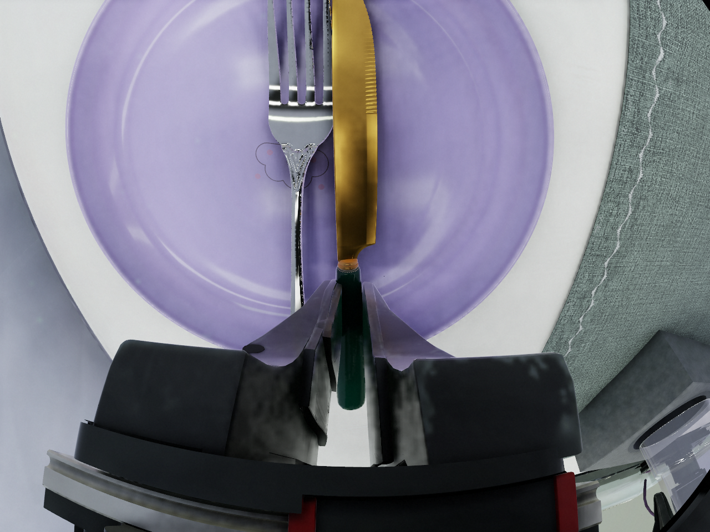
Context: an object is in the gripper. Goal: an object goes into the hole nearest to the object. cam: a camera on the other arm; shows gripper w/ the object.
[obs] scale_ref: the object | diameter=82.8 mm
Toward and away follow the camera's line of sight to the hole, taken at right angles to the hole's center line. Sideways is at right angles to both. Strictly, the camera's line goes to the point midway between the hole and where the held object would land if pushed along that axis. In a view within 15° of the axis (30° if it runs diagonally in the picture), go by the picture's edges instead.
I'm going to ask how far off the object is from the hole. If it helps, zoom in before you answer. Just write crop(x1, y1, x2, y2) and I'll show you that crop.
crop(570, 370, 710, 510)
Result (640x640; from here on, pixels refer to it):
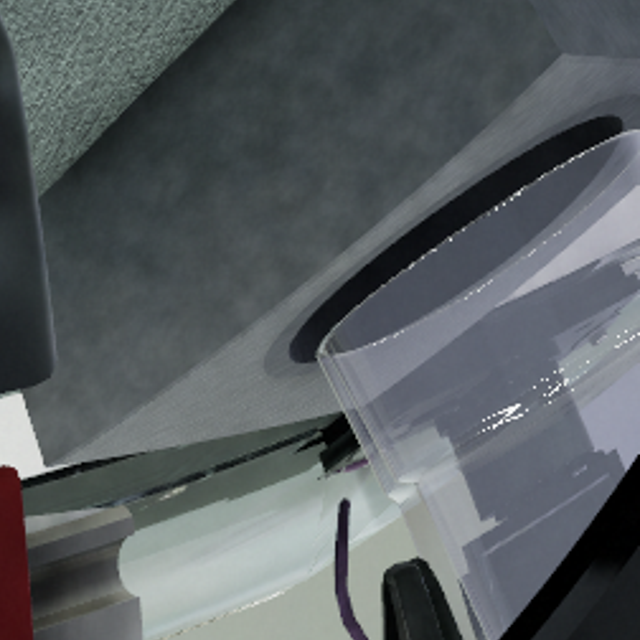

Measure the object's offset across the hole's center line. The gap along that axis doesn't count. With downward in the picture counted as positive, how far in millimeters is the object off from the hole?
-5 mm

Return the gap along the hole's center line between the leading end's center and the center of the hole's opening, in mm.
3

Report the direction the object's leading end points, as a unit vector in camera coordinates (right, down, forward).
[0.01, -0.62, 0.78]

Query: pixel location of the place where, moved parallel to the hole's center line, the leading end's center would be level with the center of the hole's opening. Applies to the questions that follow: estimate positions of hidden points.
(479, 237)

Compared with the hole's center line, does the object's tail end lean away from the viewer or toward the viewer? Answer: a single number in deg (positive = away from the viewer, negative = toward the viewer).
3

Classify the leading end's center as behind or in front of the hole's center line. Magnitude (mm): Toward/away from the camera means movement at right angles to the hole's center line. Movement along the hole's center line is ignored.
Unclear from this view: probably between 8 mm in front and 4 mm behind. A closer look or another angle would help.

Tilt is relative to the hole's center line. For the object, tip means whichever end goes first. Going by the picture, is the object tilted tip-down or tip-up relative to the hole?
tip-up

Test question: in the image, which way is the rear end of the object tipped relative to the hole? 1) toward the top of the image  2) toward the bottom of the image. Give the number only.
2

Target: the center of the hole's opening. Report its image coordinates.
(461, 248)

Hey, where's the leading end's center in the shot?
(486, 251)

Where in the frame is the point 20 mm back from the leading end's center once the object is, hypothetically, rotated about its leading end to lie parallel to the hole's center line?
(524, 331)

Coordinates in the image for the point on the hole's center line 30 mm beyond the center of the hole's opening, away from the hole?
(517, 371)

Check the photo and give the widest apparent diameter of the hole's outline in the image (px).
407

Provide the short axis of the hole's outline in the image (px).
81

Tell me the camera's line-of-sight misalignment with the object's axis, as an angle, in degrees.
81

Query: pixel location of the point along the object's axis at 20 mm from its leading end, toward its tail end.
(521, 334)
